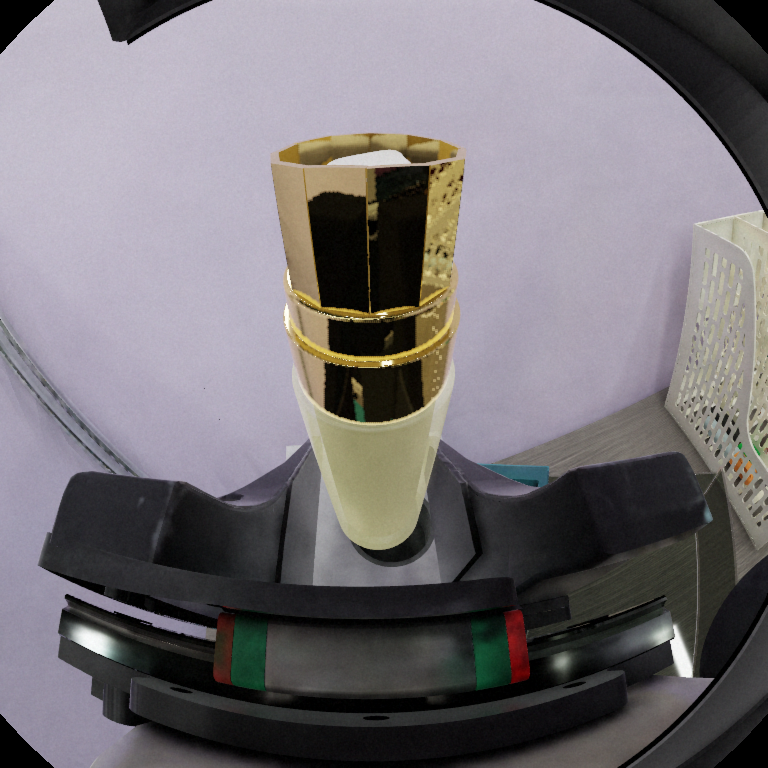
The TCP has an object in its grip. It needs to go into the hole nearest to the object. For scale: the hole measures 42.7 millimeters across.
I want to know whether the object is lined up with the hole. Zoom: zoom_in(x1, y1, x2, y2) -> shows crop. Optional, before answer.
zoom_in(140, 220, 570, 650)
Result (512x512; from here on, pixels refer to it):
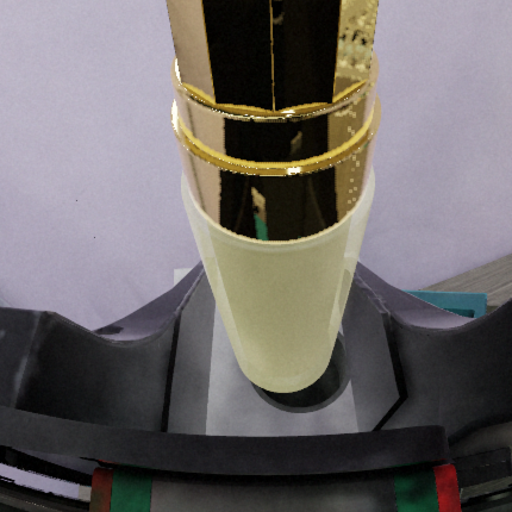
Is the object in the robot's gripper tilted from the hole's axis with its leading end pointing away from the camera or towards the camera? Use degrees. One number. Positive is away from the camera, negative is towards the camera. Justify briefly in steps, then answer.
If it were straight, the object would be seen about 20° from end-on
It's seen about 19° from end-on
Its back end leans 20 - 19 = 1° towards the camera, so its leading end points away from the camera
=> 1
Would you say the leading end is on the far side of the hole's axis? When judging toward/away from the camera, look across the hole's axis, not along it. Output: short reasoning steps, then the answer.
Leading end at (283, 348), hole at (299, 362)
Gap along the axis ≈ 9.1 mm
Pushed straight in, it lands at (284, 354)
Its miss has a component of 8.2 px away from the camera
Scale that way ≈ 2.04 px/mm
Offset = 8.2 / 2.04 = 4.0 mm
=> Yes
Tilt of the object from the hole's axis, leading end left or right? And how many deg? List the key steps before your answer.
Leading end at (283, 348)
50 mm back along its center line: (281, 299)
If it were straight, that would be at (279, 297)
The difference has a component of 2.1 px right
At about 3.01 px/mm, that's 2.1 / 3.01 = 0.7 mm
Its back end leans asin(0.7 / 50) = 1° that way, so its leading end points left
=> 1° left
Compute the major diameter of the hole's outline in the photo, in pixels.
94
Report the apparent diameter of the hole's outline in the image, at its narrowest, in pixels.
87
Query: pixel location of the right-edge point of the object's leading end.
(330, 346)
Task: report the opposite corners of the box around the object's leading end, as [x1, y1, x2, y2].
[236, 306, 330, 393]
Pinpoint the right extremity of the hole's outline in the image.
(346, 360)
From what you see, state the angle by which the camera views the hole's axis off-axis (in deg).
18
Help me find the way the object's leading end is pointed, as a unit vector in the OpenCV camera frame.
[0.00, 0.65, 0.76]
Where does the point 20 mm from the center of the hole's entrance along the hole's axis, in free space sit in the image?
(300, 347)
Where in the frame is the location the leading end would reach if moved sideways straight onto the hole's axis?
(300, 356)
